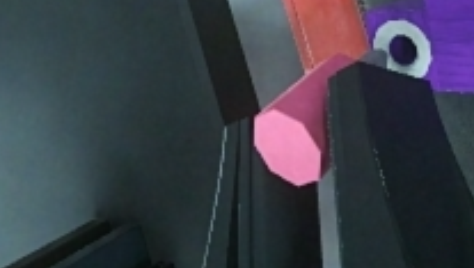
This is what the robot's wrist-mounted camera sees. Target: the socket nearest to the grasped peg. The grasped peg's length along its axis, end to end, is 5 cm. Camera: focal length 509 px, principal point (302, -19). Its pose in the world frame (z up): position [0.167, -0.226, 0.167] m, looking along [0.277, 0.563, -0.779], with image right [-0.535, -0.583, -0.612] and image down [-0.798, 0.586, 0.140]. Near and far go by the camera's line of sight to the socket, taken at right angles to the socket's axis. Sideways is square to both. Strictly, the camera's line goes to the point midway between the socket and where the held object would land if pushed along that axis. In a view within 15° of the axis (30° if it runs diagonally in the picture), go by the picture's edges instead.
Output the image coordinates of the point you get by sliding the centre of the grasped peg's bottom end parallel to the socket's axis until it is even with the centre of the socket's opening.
(387, 51)

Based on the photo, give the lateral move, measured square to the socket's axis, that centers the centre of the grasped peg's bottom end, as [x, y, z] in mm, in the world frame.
[-2.2, -4.0, 0.0]

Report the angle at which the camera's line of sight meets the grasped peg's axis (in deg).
38 deg

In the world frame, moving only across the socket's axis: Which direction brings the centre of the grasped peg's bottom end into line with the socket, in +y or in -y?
-y

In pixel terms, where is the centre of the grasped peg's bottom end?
(382, 54)

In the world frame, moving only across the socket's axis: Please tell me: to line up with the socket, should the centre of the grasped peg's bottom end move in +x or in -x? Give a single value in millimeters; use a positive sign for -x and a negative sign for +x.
+2.2

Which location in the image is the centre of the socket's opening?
(401, 51)

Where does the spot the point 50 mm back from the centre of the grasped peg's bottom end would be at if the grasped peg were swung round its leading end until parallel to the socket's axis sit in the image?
(274, 110)

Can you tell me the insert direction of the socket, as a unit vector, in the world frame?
[0.00, 0.00, -1.00]

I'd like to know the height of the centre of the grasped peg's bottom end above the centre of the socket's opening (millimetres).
3.5 mm

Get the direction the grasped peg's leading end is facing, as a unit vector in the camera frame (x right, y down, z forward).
[0.56, -0.32, 0.76]

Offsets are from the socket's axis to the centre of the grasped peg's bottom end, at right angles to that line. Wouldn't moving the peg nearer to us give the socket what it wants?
Yes

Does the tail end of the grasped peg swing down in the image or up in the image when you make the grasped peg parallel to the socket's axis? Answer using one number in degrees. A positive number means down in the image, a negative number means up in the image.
-10

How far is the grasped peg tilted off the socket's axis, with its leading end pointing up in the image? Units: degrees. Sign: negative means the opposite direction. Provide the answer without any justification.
+10
